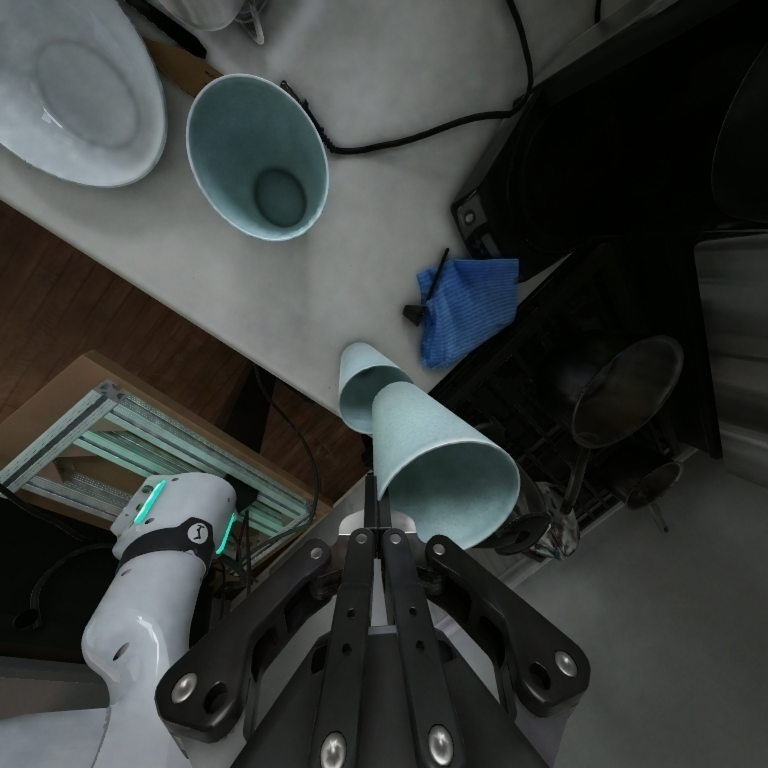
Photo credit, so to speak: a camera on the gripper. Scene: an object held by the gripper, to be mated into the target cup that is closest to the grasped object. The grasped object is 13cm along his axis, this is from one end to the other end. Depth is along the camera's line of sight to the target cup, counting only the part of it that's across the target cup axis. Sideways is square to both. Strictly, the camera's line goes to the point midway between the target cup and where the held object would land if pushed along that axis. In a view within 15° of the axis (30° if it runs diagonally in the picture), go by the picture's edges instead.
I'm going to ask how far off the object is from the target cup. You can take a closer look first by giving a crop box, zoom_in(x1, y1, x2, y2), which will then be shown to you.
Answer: zoom_in(260, 300, 500, 540)
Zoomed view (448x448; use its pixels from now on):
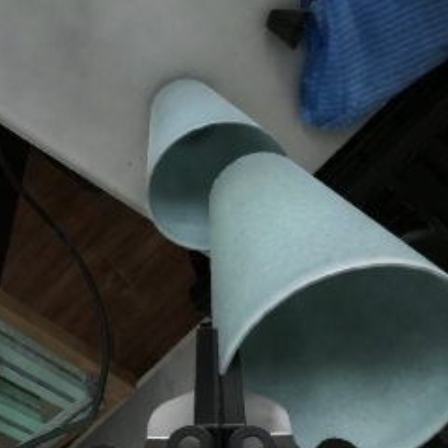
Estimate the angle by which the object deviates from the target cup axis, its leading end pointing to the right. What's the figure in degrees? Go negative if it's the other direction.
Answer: +1
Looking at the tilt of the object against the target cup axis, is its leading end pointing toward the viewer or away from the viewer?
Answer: Away
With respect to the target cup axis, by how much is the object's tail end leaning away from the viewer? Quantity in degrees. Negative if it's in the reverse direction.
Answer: -6
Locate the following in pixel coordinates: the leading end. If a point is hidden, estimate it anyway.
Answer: [258, 197]
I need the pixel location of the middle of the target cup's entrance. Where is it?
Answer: [221, 190]
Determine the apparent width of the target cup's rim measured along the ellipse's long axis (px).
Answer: 144 px
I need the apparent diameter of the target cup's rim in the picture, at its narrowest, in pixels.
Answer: 120 px
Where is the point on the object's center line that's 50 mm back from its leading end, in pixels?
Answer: [283, 246]
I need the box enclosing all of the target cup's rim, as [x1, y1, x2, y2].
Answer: [148, 123, 289, 248]
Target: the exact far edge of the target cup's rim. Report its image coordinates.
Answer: [247, 239]
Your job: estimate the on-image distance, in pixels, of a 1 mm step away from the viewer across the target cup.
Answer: 1.4
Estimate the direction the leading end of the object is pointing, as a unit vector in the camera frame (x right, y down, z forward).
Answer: [-0.18, -0.37, 0.91]
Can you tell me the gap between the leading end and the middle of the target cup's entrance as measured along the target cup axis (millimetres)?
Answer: 21.1 mm
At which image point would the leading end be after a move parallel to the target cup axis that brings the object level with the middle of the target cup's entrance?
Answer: [247, 179]
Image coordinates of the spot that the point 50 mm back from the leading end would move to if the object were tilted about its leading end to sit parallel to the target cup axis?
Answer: [290, 253]
